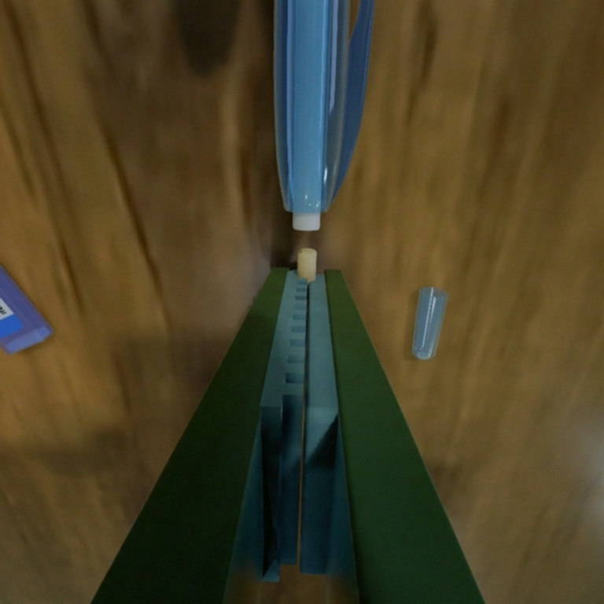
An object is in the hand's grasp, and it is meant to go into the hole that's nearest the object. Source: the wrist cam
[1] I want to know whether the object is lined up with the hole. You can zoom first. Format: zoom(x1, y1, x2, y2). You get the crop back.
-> zoom(250, 200, 350, 300)
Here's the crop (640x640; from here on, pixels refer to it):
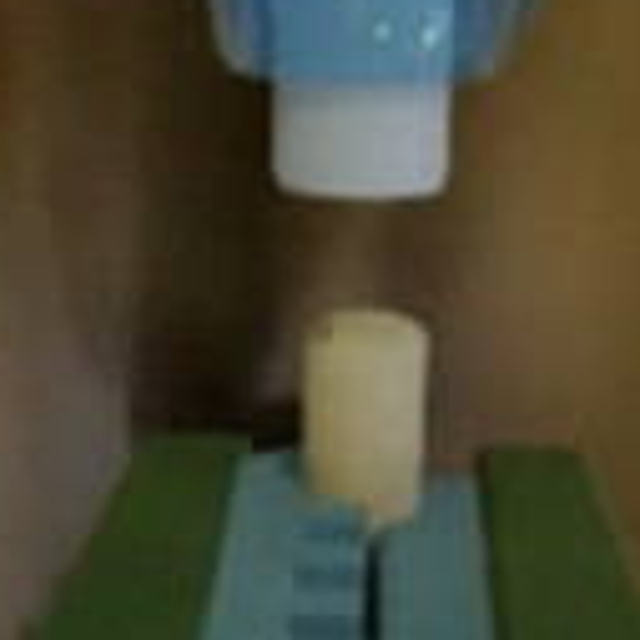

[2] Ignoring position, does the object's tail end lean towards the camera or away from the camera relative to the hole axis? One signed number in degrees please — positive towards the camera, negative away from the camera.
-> -6

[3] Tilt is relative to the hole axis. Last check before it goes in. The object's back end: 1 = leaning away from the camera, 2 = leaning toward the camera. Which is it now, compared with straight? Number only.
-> 1

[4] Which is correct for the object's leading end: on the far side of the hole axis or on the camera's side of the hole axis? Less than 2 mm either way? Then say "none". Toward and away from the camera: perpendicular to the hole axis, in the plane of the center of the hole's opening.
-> far side

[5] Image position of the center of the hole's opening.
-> (359, 183)

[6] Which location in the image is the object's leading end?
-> (366, 325)

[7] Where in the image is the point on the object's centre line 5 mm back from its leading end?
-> (360, 483)

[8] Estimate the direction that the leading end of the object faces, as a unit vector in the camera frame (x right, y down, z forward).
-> [0.03, -0.90, -0.44]

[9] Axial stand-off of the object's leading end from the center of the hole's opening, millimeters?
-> 6 mm

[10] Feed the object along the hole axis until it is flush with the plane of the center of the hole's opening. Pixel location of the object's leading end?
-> (371, 128)

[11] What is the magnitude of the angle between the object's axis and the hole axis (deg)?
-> 6°
